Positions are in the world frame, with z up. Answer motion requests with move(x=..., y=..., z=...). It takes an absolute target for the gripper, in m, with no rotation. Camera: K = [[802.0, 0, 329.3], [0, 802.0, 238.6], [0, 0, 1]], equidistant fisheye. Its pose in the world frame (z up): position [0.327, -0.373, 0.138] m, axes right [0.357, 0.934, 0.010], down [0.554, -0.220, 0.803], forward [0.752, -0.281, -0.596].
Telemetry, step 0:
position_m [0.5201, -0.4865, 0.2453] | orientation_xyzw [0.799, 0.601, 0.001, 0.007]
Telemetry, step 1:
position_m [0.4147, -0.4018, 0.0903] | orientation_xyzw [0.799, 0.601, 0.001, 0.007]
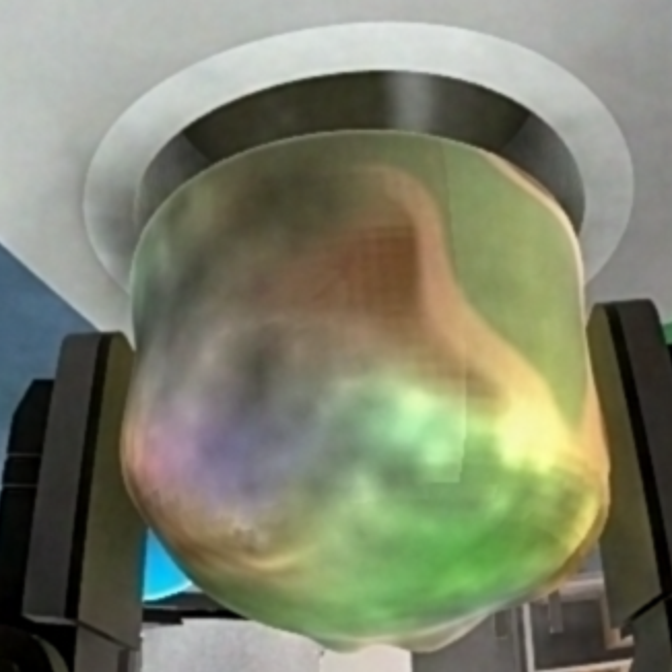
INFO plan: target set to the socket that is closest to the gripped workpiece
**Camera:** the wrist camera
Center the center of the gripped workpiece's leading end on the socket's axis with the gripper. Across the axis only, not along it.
move(x=0.4107, y=-0.3995, z=0.0903)
